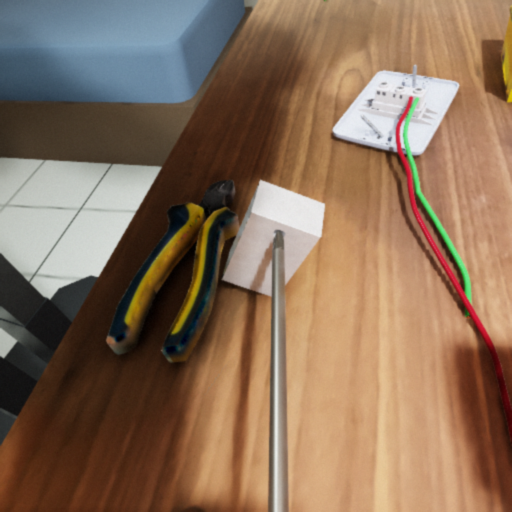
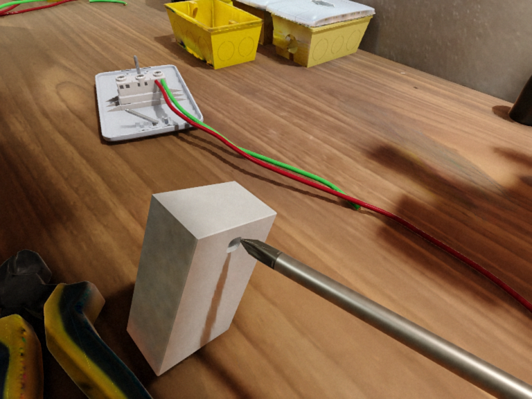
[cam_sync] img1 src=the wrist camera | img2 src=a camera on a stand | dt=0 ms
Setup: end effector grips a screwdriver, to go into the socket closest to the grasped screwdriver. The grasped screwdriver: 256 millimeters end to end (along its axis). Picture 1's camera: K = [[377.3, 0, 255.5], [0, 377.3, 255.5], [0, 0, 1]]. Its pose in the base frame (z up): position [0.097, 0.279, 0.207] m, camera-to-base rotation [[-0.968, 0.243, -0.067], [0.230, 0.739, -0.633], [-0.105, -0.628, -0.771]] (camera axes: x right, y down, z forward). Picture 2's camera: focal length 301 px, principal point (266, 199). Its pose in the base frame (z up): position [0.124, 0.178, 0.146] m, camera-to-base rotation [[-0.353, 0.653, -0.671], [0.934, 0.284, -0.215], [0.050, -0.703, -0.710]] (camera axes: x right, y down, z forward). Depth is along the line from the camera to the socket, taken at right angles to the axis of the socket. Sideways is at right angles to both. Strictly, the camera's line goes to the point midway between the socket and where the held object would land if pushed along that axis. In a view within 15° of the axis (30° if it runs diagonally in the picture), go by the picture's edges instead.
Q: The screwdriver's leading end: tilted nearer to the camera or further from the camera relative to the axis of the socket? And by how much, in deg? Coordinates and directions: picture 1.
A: 8 deg further
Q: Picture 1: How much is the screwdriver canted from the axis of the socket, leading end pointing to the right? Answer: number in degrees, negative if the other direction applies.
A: -8
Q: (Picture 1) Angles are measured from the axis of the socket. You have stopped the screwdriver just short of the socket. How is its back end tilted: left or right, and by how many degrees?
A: Right, 8°
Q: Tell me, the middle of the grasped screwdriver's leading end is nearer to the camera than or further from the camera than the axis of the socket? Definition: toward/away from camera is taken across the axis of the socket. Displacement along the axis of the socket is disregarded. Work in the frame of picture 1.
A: nearer
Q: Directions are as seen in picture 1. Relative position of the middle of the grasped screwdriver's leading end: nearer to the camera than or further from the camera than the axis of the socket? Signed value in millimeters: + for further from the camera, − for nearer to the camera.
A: -5.2
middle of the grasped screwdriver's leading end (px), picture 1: (278, 231)
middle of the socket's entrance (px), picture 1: (279, 234)
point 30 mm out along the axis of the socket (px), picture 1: (269, 281)
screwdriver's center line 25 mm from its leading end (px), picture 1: (278, 268)
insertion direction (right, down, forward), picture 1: [0.19, -0.77, 0.60]
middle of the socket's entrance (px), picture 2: (234, 244)
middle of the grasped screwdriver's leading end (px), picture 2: (241, 240)
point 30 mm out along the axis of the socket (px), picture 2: (301, 306)
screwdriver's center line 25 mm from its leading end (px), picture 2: (308, 277)
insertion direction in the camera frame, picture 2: [-0.71, -0.53, 0.47]
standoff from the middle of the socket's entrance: 3.1 mm
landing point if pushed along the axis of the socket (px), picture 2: (234, 234)
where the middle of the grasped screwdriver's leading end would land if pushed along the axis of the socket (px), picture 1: (279, 227)
